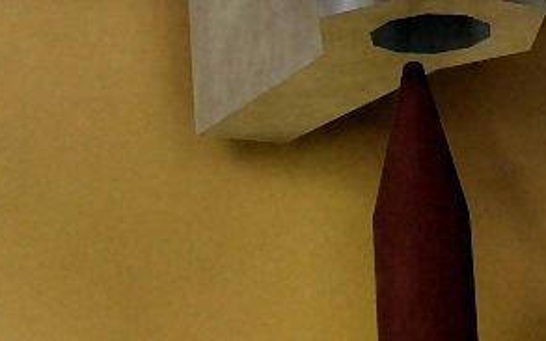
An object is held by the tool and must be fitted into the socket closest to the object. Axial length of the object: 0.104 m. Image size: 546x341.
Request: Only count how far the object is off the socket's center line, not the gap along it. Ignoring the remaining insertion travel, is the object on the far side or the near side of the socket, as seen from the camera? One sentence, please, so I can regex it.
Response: It is on the far side.
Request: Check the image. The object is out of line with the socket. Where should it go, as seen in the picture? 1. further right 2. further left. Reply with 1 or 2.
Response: 1
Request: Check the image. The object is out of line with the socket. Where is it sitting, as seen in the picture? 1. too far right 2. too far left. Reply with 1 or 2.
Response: 2
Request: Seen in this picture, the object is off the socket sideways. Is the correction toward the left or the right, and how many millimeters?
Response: Toward the right, 2.0 mm
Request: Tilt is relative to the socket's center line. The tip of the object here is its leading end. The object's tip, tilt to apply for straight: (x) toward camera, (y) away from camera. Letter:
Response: x
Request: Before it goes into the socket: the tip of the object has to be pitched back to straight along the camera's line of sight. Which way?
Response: Toward the lens
